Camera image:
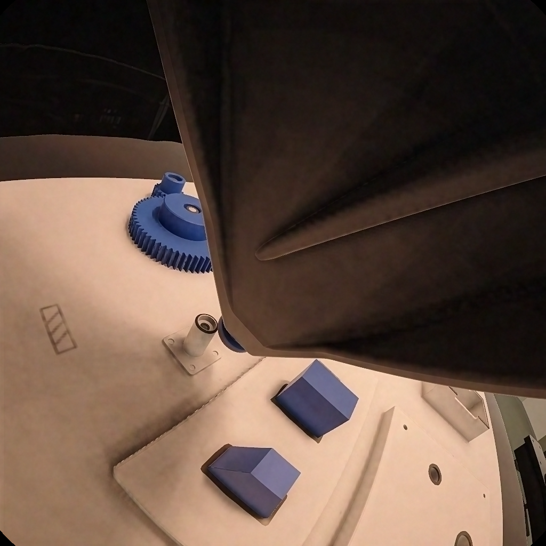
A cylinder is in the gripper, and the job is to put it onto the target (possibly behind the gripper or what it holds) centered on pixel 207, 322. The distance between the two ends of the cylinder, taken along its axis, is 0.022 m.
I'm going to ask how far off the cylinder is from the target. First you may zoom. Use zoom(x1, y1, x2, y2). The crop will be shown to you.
zoom(160, 280, 290, 410)
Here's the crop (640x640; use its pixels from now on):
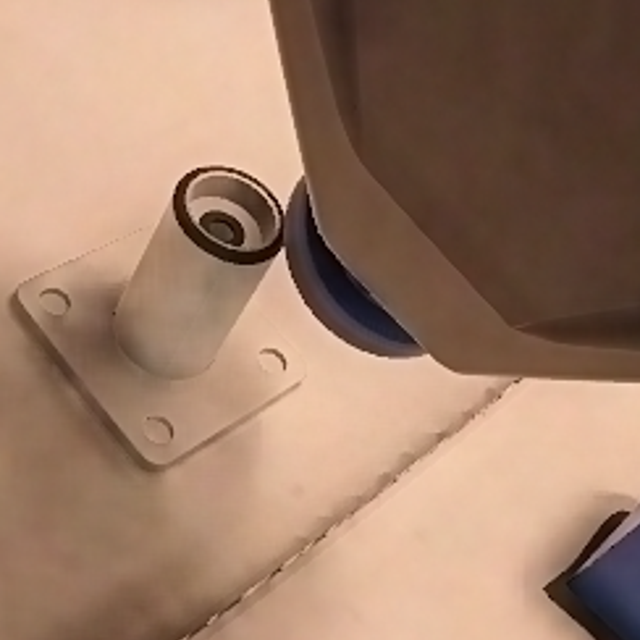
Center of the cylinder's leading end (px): [384, 251]
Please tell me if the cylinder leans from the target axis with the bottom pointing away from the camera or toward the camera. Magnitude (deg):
17.7 degrees away
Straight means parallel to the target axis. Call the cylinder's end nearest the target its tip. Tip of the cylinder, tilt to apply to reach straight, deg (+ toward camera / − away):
17.7°
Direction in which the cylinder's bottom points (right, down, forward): [-0.55, 0.47, 0.69]
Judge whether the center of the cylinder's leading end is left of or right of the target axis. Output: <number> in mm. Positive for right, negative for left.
+9.9
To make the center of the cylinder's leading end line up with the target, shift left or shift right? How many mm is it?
9.9 mm left
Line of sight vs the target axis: 45.3 degrees
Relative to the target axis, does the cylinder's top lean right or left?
Right
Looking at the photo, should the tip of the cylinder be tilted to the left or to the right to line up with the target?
To the right.
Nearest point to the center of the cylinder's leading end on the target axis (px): [260, 160]
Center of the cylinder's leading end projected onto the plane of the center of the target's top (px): [352, 297]
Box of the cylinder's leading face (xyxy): [280, 146, 482, 360]
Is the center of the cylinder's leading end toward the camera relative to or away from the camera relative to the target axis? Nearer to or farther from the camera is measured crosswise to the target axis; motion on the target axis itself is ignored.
Toward
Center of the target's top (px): [233, 210]
